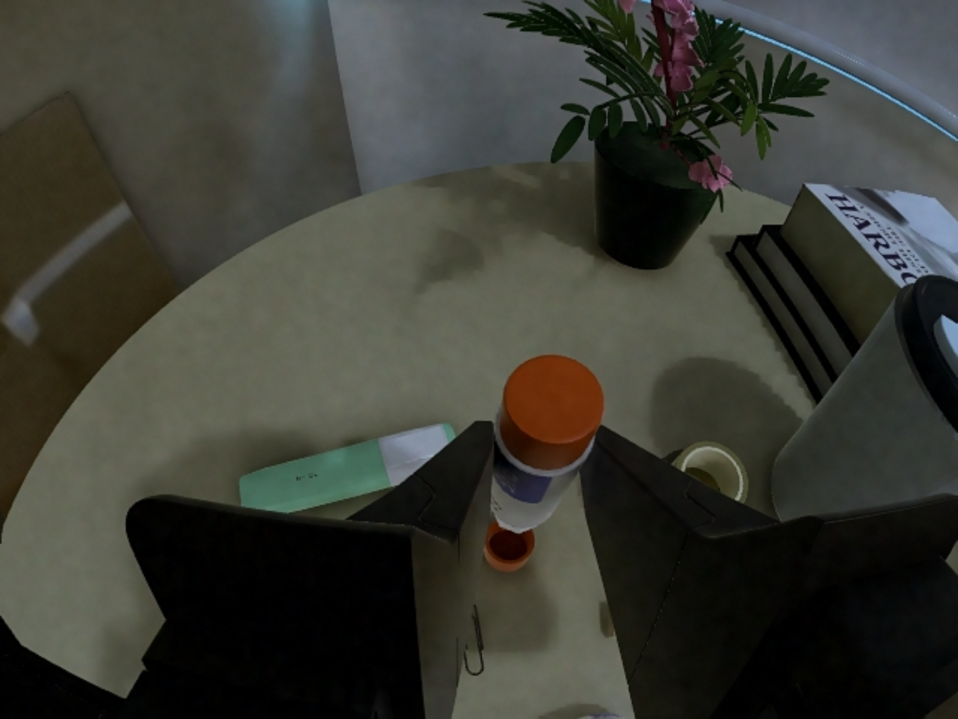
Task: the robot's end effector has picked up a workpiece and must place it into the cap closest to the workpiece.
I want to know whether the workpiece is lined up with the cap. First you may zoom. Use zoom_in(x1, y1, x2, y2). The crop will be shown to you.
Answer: zoom_in(400, 390, 630, 620)
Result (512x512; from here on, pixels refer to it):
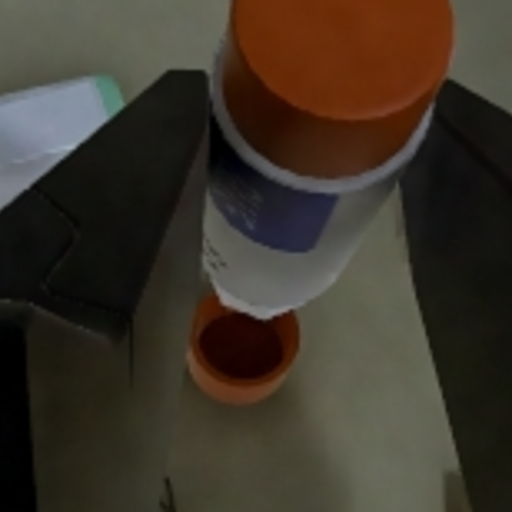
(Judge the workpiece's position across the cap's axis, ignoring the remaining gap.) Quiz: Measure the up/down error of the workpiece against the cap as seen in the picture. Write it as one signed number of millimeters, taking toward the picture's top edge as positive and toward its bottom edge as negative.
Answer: -3 mm
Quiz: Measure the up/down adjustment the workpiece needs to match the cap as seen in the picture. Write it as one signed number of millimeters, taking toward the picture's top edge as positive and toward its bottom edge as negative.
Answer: +3 mm
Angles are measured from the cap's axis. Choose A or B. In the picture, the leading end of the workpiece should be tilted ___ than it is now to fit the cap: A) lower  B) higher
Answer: A
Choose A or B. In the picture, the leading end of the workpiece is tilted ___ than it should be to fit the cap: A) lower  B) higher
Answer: B
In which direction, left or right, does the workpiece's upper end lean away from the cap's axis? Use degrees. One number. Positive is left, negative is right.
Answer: 0
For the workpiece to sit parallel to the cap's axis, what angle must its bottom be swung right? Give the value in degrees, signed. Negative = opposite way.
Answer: 0
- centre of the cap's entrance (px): [244, 334]
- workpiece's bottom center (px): [263, 263]
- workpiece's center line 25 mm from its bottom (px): [280, 213]
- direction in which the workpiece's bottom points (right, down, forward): [-0.01, 0.53, 0.85]
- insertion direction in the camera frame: [-0.01, 0.58, 0.81]
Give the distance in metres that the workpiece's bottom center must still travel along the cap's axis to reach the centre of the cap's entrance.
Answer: Can't tell exactly from nearly end-on: roughly 0.038 to 0.060 m. A look from the side would help.
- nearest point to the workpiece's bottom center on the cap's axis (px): [271, 242]
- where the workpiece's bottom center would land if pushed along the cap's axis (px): [238, 350]
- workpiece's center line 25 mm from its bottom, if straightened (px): [280, 201]
